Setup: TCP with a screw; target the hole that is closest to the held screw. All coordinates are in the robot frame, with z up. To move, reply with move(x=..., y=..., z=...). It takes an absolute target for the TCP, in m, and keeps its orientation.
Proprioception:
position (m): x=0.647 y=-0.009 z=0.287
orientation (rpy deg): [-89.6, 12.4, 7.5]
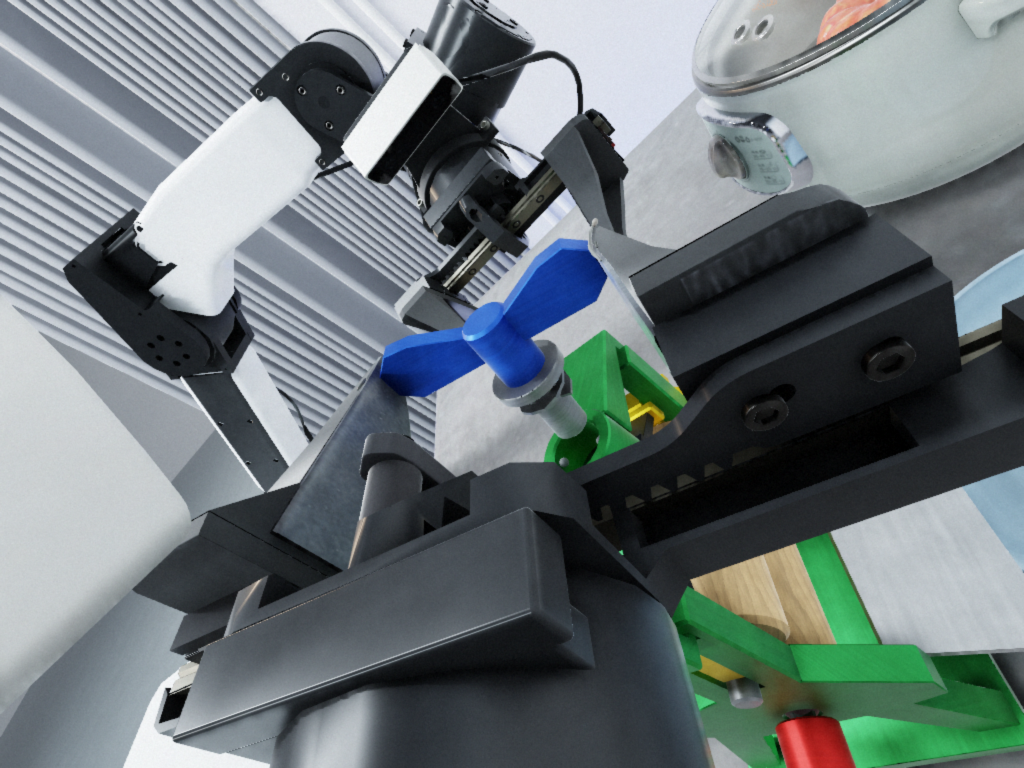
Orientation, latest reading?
[-89.6, 12.4, 7.5]

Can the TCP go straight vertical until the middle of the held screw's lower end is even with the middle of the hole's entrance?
move(x=0.647, y=-0.009, z=0.282)

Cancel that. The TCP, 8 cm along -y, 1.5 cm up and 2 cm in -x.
move(x=0.627, y=-0.089, z=0.302)
